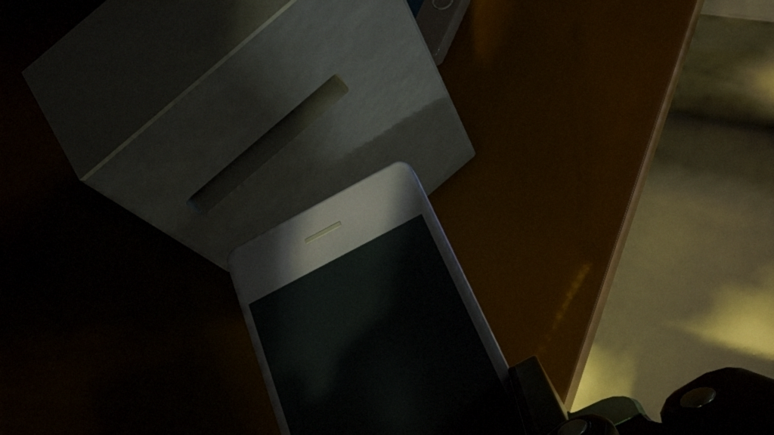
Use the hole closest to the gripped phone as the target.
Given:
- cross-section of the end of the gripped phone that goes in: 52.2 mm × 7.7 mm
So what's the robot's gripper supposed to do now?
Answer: Tilt the gripped phone's back end 15° right and 6° closer to the camera, pivoting on its leading end. Then guide it straight in.

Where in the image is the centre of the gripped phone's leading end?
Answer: (318, 208)

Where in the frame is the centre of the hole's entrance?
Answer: (268, 145)

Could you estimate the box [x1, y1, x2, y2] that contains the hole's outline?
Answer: [183, 71, 349, 216]

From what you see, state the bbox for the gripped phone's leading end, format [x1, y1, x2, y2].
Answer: [225, 155, 410, 257]

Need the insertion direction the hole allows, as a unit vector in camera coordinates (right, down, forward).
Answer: [-0.56, -0.65, 0.51]

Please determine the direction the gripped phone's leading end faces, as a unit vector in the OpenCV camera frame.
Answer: [-0.37, -0.83, 0.42]

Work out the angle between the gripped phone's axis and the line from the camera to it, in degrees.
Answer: 63°

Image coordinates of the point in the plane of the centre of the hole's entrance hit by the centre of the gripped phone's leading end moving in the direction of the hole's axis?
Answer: (268, 146)

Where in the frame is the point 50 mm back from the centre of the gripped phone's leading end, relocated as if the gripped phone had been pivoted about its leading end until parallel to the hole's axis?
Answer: (437, 358)

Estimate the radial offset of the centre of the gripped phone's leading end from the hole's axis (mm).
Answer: 0.3 mm
